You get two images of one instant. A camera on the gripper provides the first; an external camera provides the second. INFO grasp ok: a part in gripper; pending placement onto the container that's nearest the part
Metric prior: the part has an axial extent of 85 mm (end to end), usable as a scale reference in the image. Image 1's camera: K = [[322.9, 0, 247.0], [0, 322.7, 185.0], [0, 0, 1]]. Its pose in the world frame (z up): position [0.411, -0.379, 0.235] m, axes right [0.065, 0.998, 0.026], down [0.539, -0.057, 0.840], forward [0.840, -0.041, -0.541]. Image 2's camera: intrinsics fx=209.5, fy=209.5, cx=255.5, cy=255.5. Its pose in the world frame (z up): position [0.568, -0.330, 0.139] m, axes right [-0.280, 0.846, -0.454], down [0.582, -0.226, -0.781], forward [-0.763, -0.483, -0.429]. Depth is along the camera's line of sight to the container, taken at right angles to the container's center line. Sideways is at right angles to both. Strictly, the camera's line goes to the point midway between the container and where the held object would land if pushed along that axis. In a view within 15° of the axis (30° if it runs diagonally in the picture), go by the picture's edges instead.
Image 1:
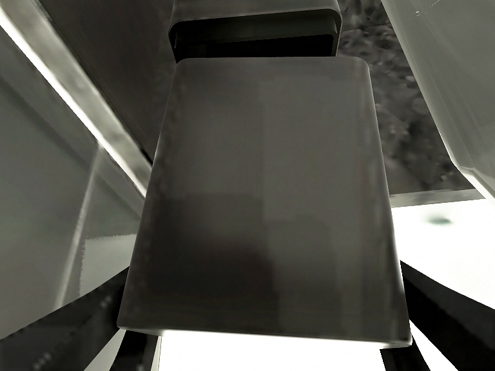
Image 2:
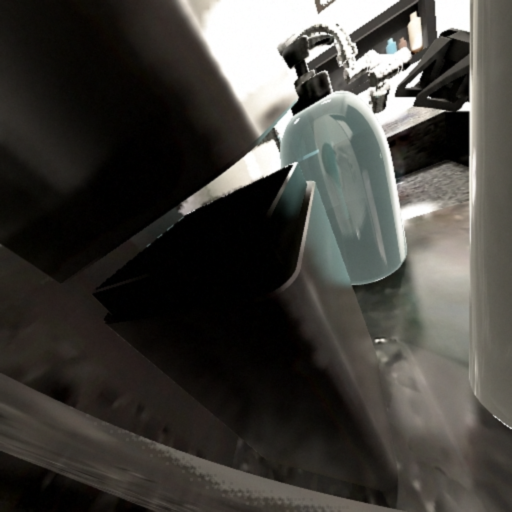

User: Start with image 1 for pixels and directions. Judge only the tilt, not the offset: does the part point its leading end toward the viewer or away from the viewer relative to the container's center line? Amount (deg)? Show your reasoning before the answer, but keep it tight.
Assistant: If it were straight, the part would be seen about 46° from end-on
It's seen about 51° from end-on
Its rear end leans 51 - 46 = 5° away from the viewer, so its leading end points toward the viewer
Answer: toward, 5°
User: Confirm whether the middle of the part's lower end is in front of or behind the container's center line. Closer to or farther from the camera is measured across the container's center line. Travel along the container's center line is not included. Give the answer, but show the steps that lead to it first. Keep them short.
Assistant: Image 1: leading end at (269, 120), container at (258, 98)
Image 2: leading end at (190, 184), container at (204, 220)
Let g be the gap along the axis, d the offset away from image 1's camera, and s the offset to the right in image 1
s ≈ 4.0 mm
In image 1 it looks 9.1 mm out along the axis: 0.67 g + 0.74 d - 0.02 s = 9.1
In image 2 it looks 11.1 mm out along the axis: 0.98 g - 0.14 d - 0.11 s = 11.1
Solving: g = 12.0 mm, d = 1.5 mm
Answer: behind
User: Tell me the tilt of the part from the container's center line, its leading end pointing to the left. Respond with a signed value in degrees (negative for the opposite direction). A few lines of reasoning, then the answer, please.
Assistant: Leading end at (269, 120)
50 mm back along its center line: (265, 231)
If it were straight, that would be at (278, 227)
The difference has a component of 13.6 px to the left
At about 2.89 px/mm, that's 13.6 / 2.89 = 4.7 mm
Its rear end leans asin(4.7 / 50) = 5° that way, so its leading end points to the right
Answer: -5
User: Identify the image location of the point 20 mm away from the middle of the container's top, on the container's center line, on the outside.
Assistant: (260, 132)
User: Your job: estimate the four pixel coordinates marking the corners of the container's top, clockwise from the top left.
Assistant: (173, 41), (339, 28), (319, 139), (202, 146)
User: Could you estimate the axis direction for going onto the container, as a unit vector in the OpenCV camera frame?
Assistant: [-0.03, -0.84, 0.54]
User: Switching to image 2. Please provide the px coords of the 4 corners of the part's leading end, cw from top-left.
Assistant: (55, 290), (178, 190), (301, 97), (248, 157)
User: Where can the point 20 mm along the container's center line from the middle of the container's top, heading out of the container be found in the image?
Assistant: (167, 163)
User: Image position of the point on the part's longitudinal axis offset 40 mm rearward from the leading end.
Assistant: (64, 27)
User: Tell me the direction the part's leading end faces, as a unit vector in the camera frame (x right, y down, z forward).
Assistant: [0.55, 0.71, 0.44]
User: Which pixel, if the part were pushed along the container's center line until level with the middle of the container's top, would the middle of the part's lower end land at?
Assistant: (211, 218)
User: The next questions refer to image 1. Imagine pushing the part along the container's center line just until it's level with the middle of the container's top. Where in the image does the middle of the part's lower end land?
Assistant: (267, 100)
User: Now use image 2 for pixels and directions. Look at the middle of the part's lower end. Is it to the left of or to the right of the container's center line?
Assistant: right
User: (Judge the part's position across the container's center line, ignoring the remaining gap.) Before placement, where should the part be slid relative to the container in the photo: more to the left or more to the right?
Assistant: It should be slid more to the left.
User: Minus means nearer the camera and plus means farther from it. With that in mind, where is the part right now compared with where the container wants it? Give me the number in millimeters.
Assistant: -3.6 mm
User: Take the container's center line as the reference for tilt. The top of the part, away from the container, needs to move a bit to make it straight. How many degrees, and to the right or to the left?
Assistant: 7° to the right
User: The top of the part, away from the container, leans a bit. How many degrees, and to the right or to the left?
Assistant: 7° to the left
